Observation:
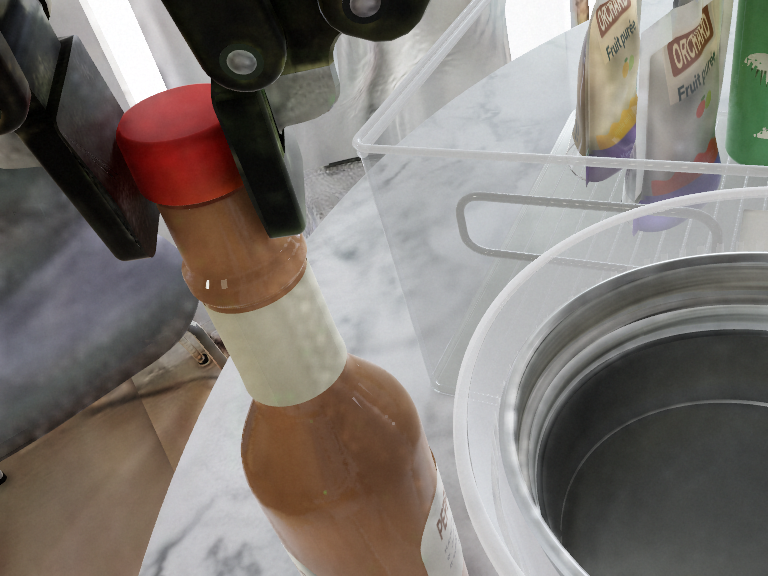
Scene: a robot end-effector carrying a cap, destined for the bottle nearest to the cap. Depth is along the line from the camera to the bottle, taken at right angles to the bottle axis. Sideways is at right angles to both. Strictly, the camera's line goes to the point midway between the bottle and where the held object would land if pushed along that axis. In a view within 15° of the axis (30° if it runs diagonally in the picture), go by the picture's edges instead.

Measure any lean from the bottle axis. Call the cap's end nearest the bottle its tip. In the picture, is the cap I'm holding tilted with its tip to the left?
Yes
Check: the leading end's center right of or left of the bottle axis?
left
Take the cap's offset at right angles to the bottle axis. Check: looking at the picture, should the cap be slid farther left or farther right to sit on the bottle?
Farther right
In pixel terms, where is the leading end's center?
[201, 169]
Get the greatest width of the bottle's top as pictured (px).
118
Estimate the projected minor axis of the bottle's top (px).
54
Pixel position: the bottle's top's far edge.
[197, 151]
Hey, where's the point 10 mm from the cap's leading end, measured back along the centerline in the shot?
[185, 122]
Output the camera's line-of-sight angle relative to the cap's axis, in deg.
63
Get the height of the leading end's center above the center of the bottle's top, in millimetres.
1.5
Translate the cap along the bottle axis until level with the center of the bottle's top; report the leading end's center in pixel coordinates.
[204, 175]
